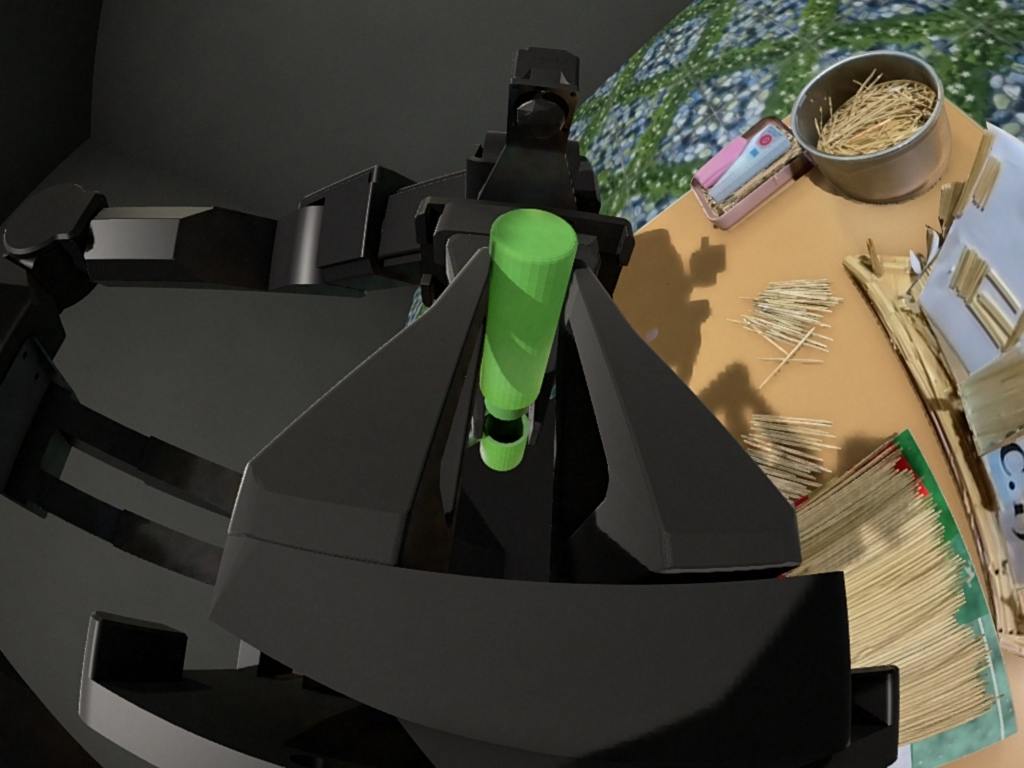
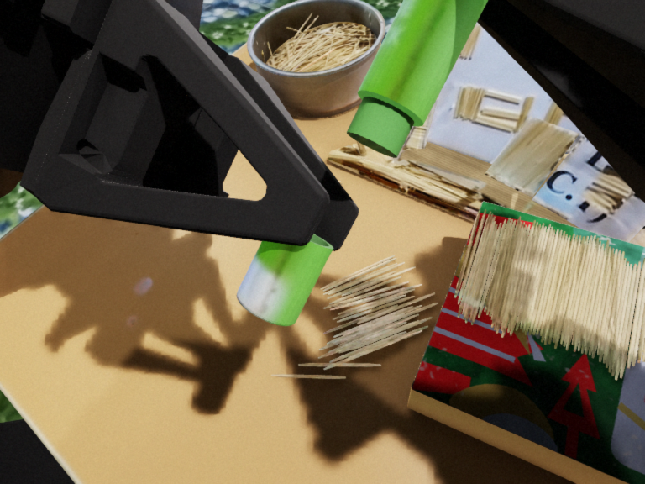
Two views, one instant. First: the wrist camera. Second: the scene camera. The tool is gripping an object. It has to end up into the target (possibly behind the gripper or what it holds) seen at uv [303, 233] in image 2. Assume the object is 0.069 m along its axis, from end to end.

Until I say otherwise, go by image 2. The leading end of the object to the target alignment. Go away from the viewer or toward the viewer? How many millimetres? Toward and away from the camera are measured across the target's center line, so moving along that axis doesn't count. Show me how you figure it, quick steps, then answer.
Image 2: leading end at (371, 145), target at (303, 233)
Image 1: leading end at (507, 401), target at (505, 425)
Let g be the gap along the axis, d the offset away from image 2's camera, and s the offset to the right in image 2
s ≈ 5.9 mm
In image 2 it looks 28.5 mm out along the axis: 0.99 g + 0.13 d = 28.5
In image 1 it looks -0.7 mm across the axis (right is positive): 0.87 d + 0.49 s = -0.7
Solving: g = 29.3 mm, d = -4.1 mm
Answer: 4.1 mm away

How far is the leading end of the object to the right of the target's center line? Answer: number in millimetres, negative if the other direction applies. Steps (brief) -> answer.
Leading end at (371, 145), target at (303, 233)
Gap along the axis ≈ 29.3 mm
Pushed straight in, it lands at (321, 244)
Its miss has a component of 21.3 px to the right
Scale that way ≈ 3.63 px/mm
Offset = 21.3 / 3.63 = 5.9 mm
Answer: +5.9

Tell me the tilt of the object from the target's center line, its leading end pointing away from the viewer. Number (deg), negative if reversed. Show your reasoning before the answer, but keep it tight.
If it were straight, the object would be seen about 97° from end-on
It's seen about 98° from end-on
Its tail end leans 98 - 97 = 1° away from the viewer, so its leading end points toward the viewer
Answer: -1
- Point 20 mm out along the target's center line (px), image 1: (509, 398)
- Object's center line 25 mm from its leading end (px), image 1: (514, 354)
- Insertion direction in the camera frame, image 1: [-0.08, 0.56, 0.83]
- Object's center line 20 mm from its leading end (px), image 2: (407, 74)
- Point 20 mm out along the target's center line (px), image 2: (335, 168)
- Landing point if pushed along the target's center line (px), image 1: (501, 440)
